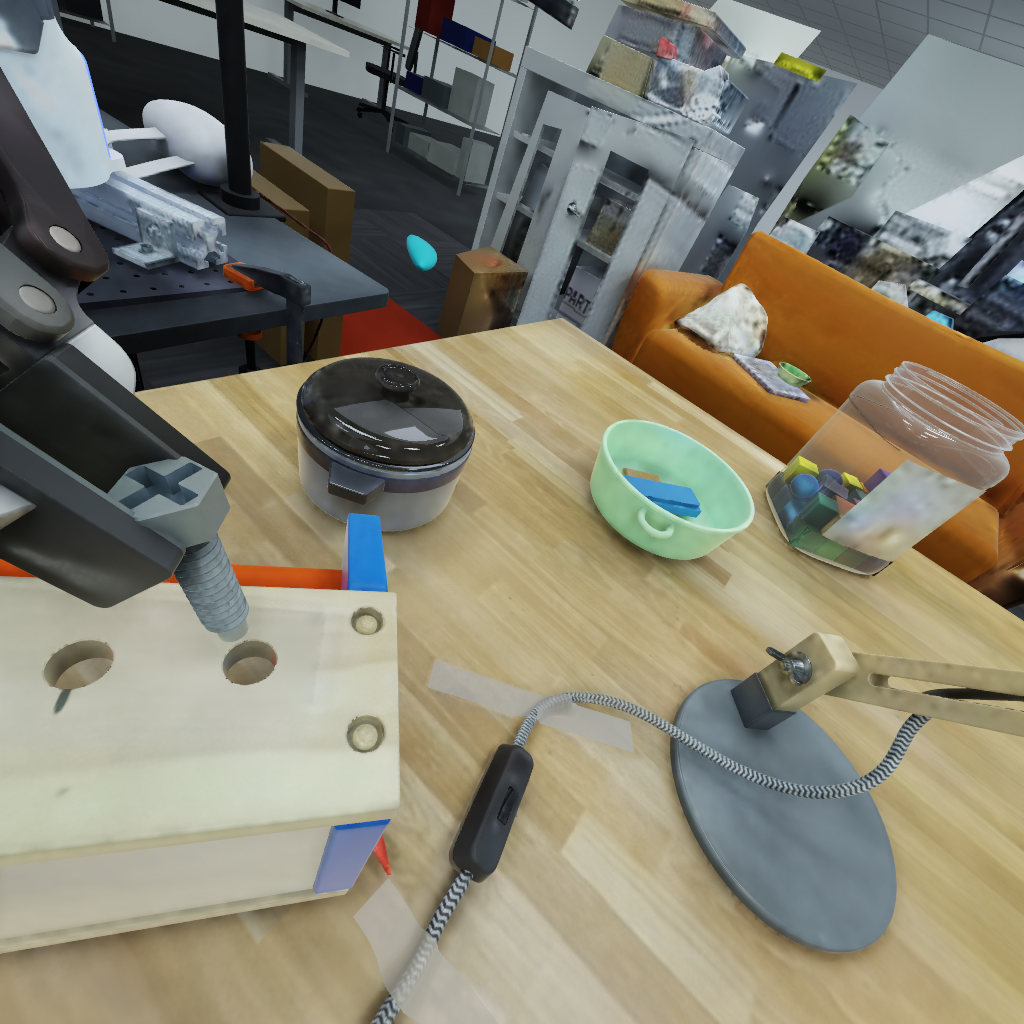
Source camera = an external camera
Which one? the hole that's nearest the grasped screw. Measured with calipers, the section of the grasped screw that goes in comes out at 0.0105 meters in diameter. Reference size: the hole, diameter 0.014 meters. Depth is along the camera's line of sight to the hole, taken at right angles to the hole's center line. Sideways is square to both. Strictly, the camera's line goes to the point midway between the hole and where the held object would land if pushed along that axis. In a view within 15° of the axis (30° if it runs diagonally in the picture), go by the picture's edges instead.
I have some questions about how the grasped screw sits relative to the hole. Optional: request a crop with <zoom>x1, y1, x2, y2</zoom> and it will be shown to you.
<zoom>160, 500, 390, 730</zoom>
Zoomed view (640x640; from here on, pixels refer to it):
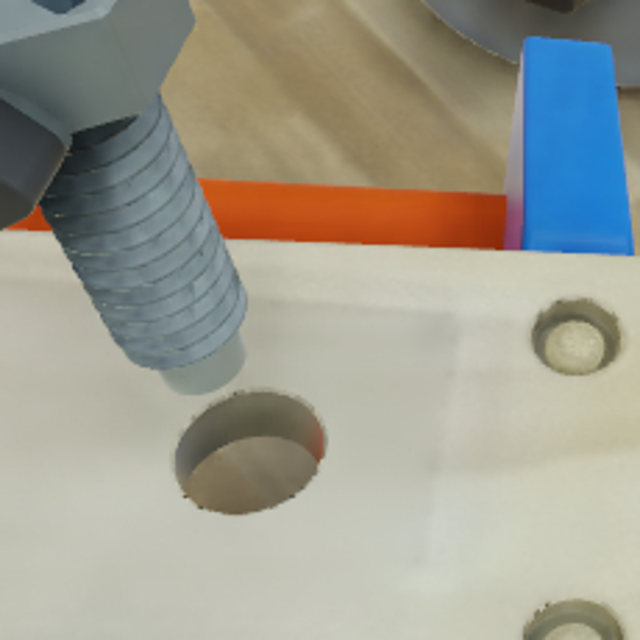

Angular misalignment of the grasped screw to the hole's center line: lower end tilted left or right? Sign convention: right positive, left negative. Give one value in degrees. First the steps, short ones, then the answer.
Lower end at (206, 364)
30 mm back along its center line: (104, 159)
If it were straight, that would be at (188, 171)
The difference has a component of 84.0 px left
At about 14.37 px/mm, that's 84.0 / 14.37 = 5.8 mm
Its back end leans asin(5.8 / 30) = 11° that way, so its lower end points right
Answer: 11

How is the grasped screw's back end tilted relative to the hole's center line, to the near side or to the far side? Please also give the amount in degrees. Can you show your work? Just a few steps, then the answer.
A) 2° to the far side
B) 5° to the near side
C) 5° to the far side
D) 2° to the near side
Lower end at (206, 364)
30 mm back along its center line: (104, 159)
If it were straight, that would be at (188, 171)
The difference has a component of 25.7 px to the far side
At about 9.48 px/mm, that's 25.7 / 9.48 = 2.7 mm
Its back end leans asin(2.7 / 30) = 5° that way, so its lower end points to the near side
Answer: C
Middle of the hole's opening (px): (250, 449)
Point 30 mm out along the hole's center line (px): (241, 289)
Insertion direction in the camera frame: [-0.32, 0.69, 0.65]
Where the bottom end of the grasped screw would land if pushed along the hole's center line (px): (213, 450)
